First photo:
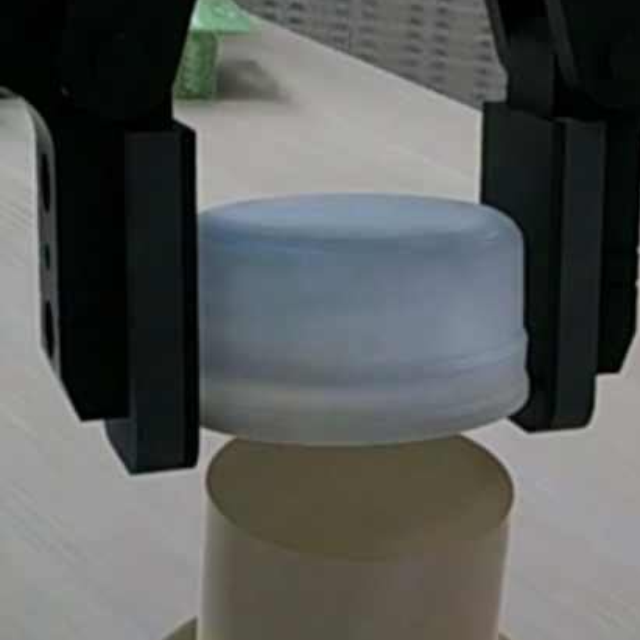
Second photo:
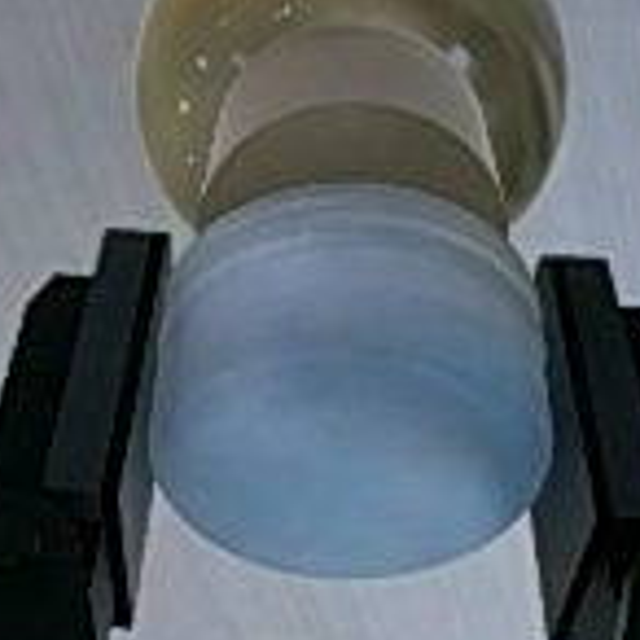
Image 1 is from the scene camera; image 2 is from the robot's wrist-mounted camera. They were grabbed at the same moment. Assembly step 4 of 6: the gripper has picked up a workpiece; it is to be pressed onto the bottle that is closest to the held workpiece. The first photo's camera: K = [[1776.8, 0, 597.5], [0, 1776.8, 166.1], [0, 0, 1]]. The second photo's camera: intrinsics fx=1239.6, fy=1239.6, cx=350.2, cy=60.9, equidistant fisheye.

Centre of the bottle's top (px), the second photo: x=351, y=246
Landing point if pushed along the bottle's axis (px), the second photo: x=350, y=288
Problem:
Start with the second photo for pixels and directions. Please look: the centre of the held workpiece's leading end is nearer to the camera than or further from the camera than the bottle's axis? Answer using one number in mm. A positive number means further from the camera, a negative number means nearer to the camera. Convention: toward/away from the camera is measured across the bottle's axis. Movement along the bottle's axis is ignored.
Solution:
6
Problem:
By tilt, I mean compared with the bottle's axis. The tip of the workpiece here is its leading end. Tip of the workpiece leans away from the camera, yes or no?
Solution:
No
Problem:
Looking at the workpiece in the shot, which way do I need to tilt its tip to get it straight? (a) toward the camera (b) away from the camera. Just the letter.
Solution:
b
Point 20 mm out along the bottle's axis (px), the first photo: x=375, y=320
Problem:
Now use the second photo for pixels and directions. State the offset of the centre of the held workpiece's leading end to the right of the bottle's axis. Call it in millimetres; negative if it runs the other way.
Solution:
0
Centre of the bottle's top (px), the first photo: x=362, y=480
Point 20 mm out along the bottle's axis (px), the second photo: x=352, y=348
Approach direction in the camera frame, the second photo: [0.00, -0.37, 0.93]
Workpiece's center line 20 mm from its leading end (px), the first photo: x=351, y=225
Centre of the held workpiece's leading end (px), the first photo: x=351, y=395
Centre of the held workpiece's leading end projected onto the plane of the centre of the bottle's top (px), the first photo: x=346, y=457
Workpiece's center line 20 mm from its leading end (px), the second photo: x=350, y=474
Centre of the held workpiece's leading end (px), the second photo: x=350, y=328
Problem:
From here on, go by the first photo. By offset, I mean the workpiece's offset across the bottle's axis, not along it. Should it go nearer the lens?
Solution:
Yes
